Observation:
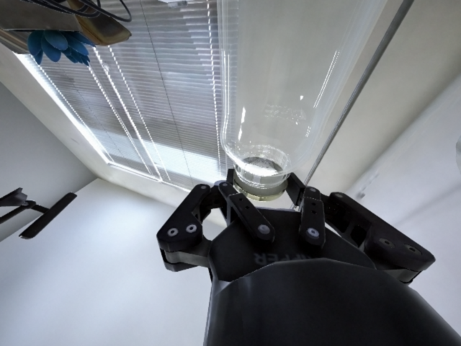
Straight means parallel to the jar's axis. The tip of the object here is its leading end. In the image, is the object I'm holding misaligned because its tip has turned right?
Yes
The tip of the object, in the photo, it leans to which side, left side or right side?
right
